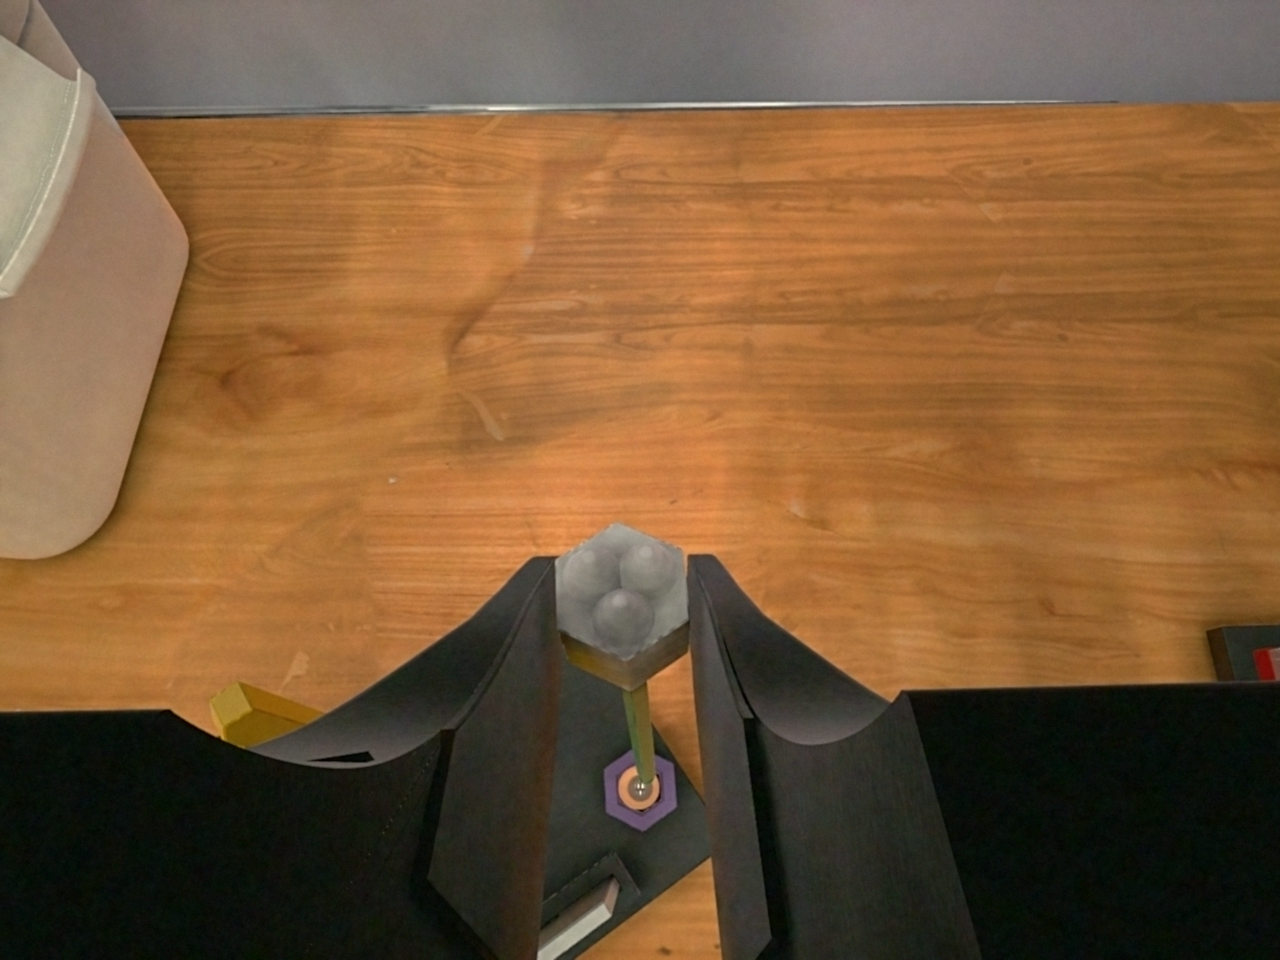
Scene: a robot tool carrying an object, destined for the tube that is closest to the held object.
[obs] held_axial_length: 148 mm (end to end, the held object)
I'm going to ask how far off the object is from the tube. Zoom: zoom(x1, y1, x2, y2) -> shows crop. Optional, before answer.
zoom(600, 720, 700, 820)
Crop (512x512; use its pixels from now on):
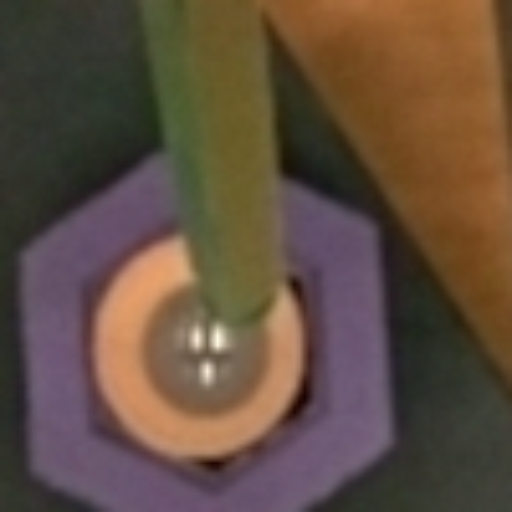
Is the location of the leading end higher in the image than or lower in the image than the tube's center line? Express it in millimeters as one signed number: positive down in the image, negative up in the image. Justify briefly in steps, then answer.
Leading end at [239, 294], tube at [198, 345]
Gap along the axis ≈ 24.0 mm
Pushed straight in, it lands at [239, 300]
Its miss has a component of 44.9 px up in the image
Scale that way ≈ 17.43 px/mm
Offset = 44.9 / 17.43 = 2.6 mm
=> -2.6
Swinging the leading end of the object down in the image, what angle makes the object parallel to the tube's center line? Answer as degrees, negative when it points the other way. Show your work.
Leading end at [239, 294]
50 mm back along its center line: [211, 82]
If it were straight, that would be at [241, 276]
The difference has a component of 194.6 px up in the image
At about 22.95 px/mm, that's 194.6 / 22.95 = 8.5 mm
Its rear end leans asin(8.5 / 50) = 10° that way, so its leading end points down in the image
=> -10
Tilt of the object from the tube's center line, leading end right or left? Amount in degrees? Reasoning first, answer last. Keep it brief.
Leading end at [239, 294]
50 mm back along its center line: [211, 82]
If it were straight, that would be at [241, 276]
The difference has a component of 29.8 px left
At about 21.91 px/mm, that's 29.8 / 21.91 = 1.4 mm
Its rear end leans asin(1.4 / 50) = 2° that way, so its leading end points right
=> 2° right
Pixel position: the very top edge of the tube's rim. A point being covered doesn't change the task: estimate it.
[198, 253]
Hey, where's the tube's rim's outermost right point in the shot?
[286, 345]
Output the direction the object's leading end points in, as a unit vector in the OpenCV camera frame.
[0.03, 0.49, 0.87]
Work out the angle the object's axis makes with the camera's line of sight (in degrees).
11
